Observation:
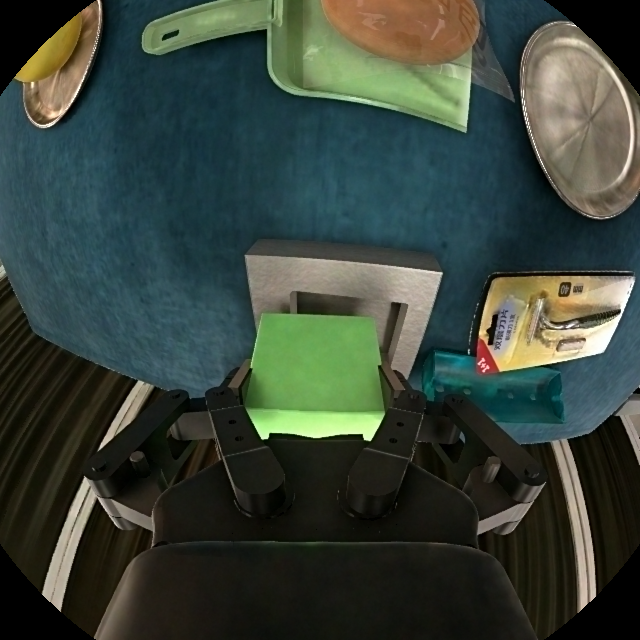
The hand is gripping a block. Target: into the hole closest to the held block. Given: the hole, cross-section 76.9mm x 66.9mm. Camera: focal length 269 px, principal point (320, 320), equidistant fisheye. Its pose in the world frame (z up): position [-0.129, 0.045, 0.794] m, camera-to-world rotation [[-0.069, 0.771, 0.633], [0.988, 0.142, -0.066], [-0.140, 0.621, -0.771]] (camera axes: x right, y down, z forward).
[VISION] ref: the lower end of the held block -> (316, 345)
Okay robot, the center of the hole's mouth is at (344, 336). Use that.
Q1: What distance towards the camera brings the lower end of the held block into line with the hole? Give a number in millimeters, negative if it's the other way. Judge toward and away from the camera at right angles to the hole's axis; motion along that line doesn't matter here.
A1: 6.6

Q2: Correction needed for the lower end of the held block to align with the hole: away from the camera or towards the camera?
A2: towards

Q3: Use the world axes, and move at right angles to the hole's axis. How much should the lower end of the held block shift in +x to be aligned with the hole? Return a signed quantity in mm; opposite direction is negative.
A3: -6.2

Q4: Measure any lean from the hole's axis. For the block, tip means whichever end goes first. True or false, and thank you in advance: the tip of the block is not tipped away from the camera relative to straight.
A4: True

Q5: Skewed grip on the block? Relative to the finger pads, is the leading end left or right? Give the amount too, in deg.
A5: 2 degrees right

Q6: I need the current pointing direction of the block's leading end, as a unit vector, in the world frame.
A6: [-0.09, -0.10, -0.99]

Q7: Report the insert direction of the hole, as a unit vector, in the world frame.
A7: [0.00, 0.00, -1.00]

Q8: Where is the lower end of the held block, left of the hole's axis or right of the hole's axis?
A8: left

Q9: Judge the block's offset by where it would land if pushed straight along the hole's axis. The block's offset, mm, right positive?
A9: -18.4 mm

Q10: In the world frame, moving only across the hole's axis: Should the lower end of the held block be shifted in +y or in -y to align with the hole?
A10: +y

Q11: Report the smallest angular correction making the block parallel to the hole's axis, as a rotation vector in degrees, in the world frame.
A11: [6, -5, 0]

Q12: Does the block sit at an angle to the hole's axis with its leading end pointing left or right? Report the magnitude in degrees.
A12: 6 degrees left

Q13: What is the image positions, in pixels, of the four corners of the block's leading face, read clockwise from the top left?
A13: (261, 311), (374, 316), (361, 371), (271, 367)

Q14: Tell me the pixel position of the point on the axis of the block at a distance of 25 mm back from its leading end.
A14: (314, 374)

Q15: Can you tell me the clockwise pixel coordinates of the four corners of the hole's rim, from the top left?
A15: (288, 290), (409, 302), (389, 371), (293, 361)

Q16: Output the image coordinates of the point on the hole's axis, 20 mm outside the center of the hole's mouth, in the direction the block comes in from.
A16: (342, 356)

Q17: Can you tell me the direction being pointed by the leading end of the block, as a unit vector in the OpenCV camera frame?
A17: [0.04, -0.70, 0.71]

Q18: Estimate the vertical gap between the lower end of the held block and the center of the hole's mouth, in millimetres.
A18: 6.4

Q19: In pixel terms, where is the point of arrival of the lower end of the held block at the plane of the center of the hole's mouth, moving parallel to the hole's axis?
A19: (318, 338)

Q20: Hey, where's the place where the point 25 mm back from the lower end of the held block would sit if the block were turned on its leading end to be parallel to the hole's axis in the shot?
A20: (310, 372)
